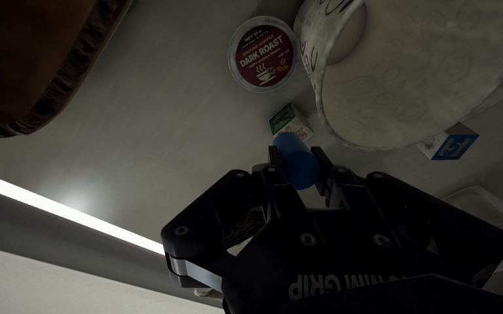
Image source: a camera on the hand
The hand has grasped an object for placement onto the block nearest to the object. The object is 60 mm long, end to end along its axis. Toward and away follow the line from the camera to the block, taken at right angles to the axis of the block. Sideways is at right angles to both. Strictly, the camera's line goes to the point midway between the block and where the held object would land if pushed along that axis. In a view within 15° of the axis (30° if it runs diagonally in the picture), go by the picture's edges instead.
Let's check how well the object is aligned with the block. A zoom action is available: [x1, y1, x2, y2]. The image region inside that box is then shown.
[210, 50, 370, 210]
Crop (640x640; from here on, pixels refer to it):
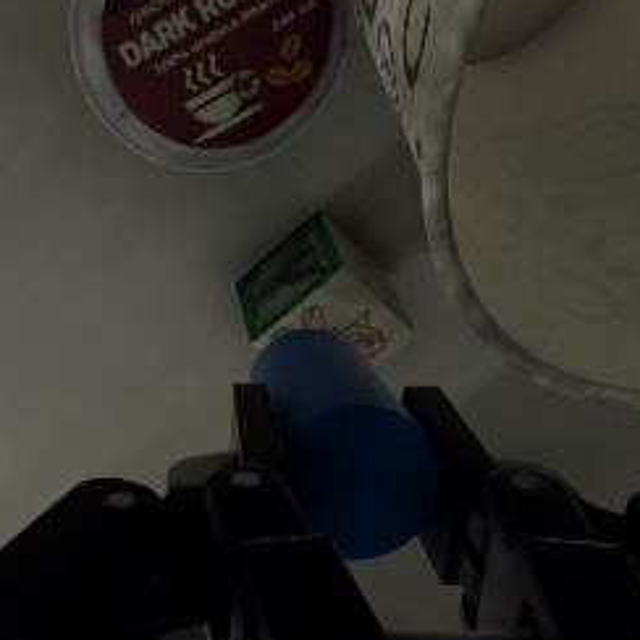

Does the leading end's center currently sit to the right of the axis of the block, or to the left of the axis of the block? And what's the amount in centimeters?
Left, 0.99 cm

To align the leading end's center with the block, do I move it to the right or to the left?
Right

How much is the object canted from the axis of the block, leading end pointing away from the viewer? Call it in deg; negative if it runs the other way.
21

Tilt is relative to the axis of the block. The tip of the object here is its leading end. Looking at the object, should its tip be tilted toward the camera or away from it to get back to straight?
toward

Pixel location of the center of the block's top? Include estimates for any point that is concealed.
(335,340)

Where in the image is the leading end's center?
(308,387)

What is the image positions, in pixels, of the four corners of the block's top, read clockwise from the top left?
(250,344), (345,263), (420,335), (327,407)

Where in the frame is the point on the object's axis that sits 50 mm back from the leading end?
(346,464)

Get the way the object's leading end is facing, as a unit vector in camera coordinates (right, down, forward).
[0.02, -0.32, 0.95]

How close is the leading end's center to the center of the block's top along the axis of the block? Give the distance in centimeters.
1.46 cm

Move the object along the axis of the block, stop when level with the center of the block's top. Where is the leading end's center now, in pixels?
(297,352)

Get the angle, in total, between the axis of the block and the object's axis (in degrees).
22°
